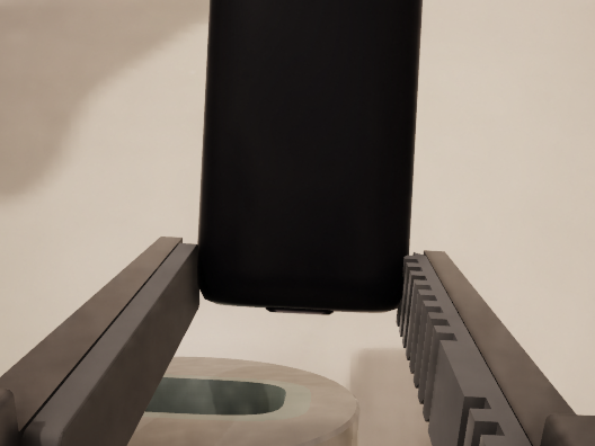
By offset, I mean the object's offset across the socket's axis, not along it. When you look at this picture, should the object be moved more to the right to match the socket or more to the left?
left

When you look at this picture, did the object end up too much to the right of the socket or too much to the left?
right

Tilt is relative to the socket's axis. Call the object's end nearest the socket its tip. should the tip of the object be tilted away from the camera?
yes
